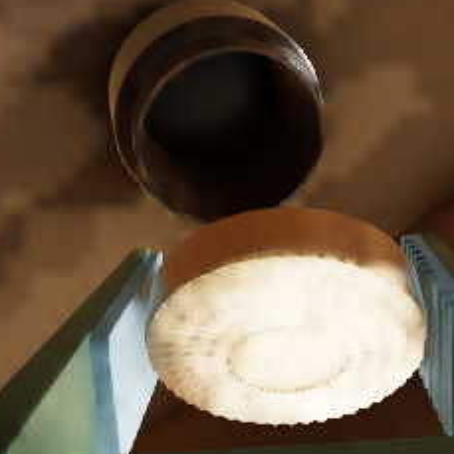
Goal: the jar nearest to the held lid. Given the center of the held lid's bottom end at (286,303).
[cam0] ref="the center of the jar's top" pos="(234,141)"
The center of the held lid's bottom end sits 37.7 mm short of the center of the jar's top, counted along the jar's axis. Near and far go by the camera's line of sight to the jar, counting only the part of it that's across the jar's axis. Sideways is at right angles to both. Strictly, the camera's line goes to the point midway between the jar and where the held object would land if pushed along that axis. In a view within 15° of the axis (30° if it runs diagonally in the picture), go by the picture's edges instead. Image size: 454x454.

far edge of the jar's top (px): (270,214)
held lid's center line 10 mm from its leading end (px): (287,344)
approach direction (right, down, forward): [-0.30, -0.44, 0.85]
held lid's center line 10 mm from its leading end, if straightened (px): (300,334)
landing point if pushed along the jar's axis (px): (244,216)
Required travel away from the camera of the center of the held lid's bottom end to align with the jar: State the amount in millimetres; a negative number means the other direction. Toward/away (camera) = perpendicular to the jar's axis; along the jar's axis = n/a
-20.1
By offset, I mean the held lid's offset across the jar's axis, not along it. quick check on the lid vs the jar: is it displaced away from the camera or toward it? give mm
away from the camera, 20.1 mm
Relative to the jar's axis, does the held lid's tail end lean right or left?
left
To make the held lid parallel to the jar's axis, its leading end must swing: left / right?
left
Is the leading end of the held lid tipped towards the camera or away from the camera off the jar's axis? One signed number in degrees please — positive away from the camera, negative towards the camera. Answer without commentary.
-8
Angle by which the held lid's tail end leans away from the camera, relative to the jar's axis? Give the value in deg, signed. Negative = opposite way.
8
